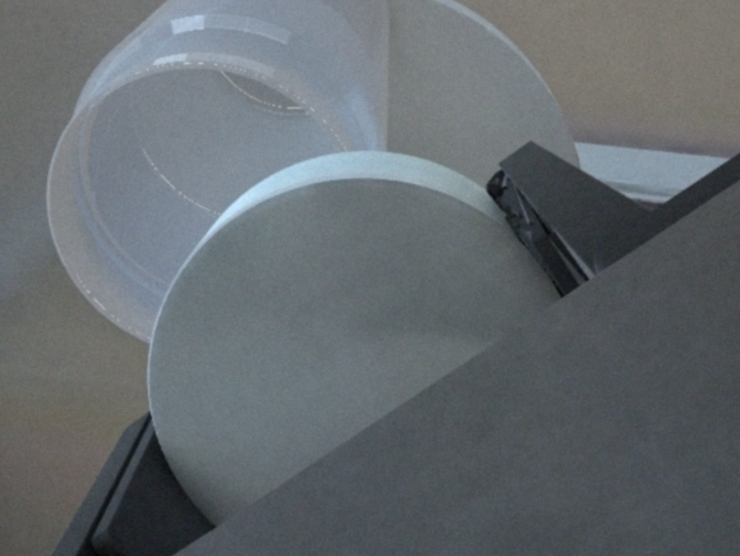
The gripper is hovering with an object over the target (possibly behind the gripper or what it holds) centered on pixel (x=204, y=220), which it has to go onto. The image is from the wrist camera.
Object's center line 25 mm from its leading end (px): [363, 389]
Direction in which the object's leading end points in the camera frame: [0.08, -0.27, 0.96]
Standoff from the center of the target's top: 24.3 mm
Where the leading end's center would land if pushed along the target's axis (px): [367, 280]
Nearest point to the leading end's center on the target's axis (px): [182, 276]
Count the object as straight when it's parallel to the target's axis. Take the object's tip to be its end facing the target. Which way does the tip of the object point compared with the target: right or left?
Right
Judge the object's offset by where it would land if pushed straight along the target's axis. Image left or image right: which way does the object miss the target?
Image right
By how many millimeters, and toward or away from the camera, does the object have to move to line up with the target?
5.5 mm toward the camera.
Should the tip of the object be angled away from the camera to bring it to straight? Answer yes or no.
no
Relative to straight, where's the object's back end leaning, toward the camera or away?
It's leaning toward the camera.
